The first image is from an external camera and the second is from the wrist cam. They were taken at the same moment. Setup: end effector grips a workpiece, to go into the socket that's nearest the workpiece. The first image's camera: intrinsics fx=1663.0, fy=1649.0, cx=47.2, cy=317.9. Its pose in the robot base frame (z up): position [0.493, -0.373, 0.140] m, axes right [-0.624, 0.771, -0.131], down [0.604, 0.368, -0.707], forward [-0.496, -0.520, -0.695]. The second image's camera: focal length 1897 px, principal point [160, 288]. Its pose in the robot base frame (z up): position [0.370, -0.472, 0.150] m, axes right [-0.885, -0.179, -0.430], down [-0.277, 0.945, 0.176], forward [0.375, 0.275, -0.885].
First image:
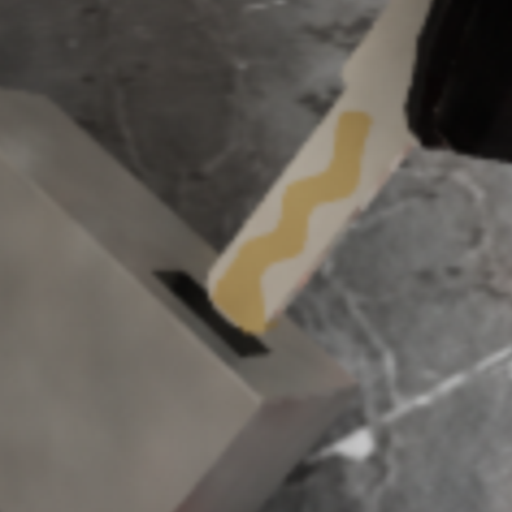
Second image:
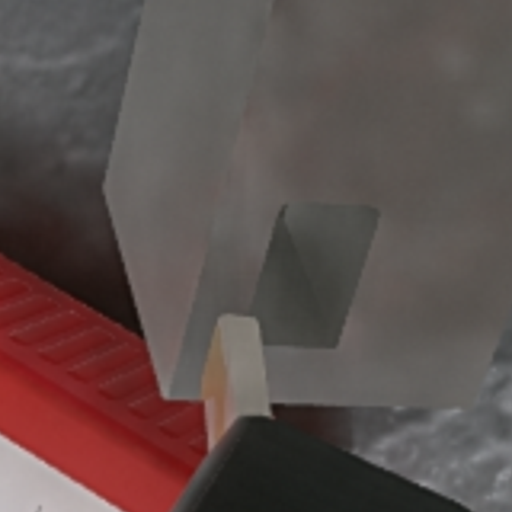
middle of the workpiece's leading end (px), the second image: [227, 342]
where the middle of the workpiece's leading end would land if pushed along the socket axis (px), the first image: [212, 340]
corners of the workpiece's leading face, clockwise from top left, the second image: [221, 299], [256, 304], [234, 383], [199, 379]
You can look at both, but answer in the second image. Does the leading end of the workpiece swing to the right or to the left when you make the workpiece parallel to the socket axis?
left
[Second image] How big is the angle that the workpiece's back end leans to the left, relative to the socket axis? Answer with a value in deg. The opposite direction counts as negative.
8
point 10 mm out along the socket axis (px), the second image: [349, 374]
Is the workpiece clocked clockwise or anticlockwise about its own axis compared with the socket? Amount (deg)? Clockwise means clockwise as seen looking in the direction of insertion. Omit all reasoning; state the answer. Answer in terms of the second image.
anticlockwise, 1°
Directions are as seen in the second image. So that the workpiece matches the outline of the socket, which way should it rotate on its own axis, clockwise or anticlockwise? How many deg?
clockwise, 1°
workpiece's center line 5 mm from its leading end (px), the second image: [233, 393]
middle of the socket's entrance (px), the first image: [211, 312]
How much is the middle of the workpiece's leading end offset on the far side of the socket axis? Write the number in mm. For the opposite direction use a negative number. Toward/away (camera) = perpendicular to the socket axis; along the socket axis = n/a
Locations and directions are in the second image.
0.4
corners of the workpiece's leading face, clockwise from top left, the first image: [196, 291], [210, 287], [265, 341], [252, 345]
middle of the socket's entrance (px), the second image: [310, 277]
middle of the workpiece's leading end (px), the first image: [231, 316]
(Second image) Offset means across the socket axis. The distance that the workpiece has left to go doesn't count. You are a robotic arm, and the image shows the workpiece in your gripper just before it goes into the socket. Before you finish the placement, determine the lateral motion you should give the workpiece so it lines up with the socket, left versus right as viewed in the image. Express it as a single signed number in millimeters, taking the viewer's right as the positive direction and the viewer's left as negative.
+6.6 mm
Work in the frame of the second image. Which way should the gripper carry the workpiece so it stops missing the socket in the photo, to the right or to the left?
It should carry it to the right.
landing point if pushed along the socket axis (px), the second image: [218, 316]
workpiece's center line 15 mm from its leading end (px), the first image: [331, 185]
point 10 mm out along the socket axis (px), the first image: [277, 227]
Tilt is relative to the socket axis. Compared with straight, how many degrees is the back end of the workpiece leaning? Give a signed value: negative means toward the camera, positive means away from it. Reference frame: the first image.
-8°
